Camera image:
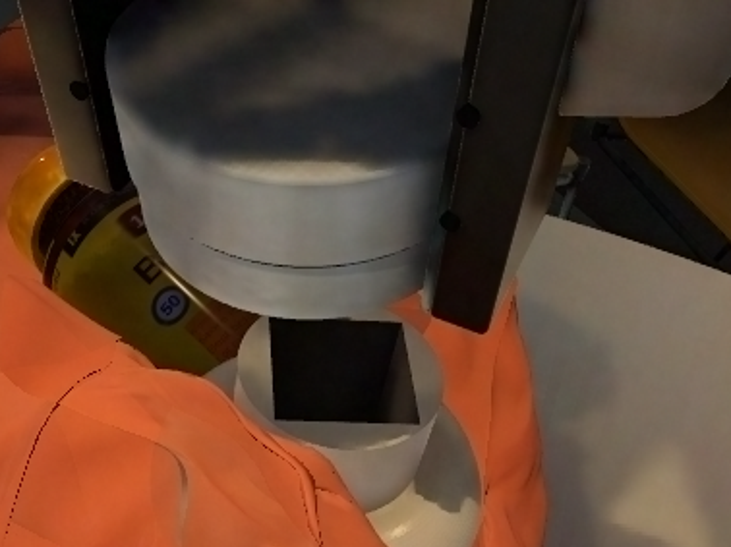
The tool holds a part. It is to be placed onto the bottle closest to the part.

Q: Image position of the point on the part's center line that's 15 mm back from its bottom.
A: (310, 73)

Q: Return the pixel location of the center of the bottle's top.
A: (342, 367)

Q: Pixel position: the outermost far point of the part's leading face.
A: (331, 83)

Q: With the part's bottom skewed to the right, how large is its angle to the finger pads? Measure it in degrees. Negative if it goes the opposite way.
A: 0

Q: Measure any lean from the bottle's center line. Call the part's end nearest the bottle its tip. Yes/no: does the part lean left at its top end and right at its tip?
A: yes

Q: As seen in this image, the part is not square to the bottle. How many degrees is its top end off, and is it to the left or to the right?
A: 6 degrees, to the left

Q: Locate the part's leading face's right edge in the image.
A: (478, 207)

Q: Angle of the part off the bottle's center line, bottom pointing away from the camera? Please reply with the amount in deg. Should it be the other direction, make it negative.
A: +8

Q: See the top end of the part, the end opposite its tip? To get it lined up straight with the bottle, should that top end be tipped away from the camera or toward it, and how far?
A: Away from the camera, 8 degrees.

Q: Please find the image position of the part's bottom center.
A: (310, 189)

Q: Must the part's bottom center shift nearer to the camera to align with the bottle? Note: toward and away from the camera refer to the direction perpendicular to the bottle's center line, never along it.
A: no

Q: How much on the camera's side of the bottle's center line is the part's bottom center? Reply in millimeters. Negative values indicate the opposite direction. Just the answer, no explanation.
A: +6.4

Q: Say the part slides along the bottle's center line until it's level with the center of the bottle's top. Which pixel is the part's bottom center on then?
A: (279, 388)
